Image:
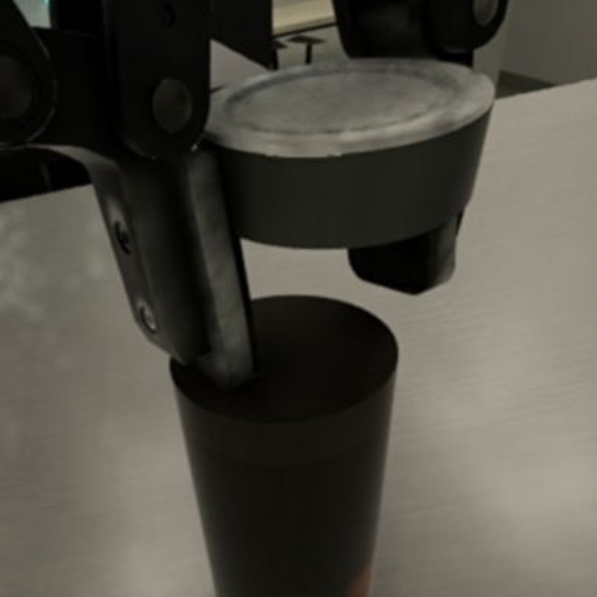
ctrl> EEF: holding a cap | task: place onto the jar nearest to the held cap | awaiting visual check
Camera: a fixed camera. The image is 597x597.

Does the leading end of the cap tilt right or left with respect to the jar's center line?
left
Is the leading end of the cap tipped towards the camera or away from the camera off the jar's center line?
away
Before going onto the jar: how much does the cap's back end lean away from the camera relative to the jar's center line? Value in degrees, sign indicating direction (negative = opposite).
-3
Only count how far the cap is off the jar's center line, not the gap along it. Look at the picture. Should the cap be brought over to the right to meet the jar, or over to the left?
left
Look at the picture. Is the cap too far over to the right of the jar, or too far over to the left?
right
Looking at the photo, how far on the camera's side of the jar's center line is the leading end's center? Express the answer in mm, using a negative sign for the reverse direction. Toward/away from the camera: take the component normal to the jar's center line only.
-6.8
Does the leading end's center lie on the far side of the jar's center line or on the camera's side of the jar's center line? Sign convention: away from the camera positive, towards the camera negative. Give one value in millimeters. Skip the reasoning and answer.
6.8
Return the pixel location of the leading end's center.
[330, 188]
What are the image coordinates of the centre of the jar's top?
[278, 349]
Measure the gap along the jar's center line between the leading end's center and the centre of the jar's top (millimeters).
25.2
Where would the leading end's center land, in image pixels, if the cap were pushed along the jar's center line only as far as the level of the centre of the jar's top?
[327, 327]
